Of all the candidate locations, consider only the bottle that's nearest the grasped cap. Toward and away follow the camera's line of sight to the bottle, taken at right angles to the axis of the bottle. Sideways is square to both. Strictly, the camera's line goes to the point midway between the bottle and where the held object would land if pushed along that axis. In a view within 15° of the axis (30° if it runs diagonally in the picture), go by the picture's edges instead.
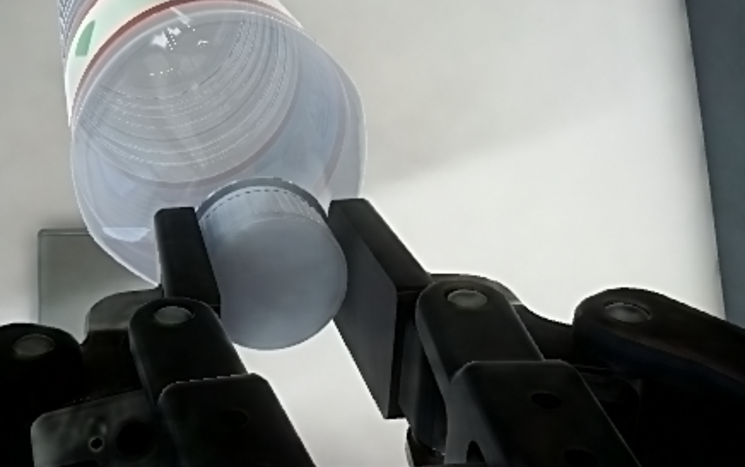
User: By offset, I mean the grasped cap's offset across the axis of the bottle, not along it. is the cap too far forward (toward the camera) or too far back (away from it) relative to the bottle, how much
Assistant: too far forward, 2 mm
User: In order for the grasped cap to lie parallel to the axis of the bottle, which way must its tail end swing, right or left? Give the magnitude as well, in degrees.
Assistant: 0.2 degrees right
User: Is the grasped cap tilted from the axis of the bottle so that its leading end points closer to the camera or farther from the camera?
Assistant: farther
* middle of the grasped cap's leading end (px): (256, 246)
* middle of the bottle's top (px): (250, 231)
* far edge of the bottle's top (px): (271, 279)
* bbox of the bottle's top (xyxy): [190, 175, 311, 284]
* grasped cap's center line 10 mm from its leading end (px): (266, 269)
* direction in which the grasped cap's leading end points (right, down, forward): [-0.04, -0.36, 0.93]
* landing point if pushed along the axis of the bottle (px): (247, 225)
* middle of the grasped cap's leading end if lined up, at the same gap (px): (260, 253)
